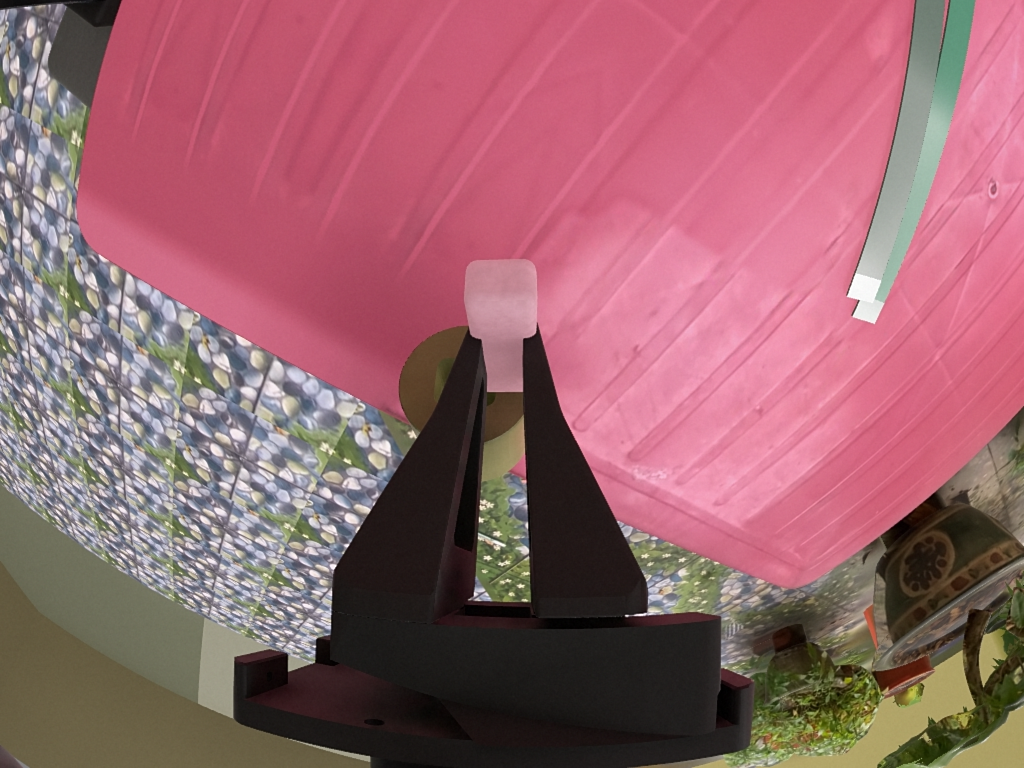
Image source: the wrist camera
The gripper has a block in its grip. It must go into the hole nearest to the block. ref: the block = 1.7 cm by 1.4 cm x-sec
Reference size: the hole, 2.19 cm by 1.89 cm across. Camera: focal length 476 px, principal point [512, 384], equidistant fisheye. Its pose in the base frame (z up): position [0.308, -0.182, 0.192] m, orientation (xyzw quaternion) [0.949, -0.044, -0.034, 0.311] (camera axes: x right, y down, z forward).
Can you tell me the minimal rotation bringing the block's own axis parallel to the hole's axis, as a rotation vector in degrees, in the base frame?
[-1, 1, -1]
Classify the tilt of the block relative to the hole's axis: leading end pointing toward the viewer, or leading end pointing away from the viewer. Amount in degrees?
Away, 1 degree
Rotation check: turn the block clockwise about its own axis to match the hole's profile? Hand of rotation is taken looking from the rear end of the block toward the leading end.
Yes
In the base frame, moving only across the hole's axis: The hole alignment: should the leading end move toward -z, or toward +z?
-z
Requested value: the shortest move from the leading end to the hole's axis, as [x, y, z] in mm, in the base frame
[-14.8, 3.9, -4.3]
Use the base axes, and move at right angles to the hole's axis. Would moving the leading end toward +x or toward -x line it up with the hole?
-x
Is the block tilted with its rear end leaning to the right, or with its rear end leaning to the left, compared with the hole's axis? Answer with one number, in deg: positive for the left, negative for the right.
1
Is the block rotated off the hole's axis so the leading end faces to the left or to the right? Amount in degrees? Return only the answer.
Right, 1 degree
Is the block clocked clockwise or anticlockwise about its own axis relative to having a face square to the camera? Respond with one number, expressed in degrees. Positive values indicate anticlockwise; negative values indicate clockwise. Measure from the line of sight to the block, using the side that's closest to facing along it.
-4
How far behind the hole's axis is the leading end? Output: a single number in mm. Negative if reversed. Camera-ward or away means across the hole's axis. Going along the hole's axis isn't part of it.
-7
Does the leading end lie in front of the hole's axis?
Yes
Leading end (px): [507, 375]
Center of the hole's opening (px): [465, 381]
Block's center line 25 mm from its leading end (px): [504, 334]
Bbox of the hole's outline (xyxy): [433, 358, 497, 406]
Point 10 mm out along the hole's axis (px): [463, 367]
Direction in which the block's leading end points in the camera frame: [0.03, 0.43, 0.90]
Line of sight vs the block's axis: 27 degrees
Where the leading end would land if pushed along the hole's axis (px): [507, 395]
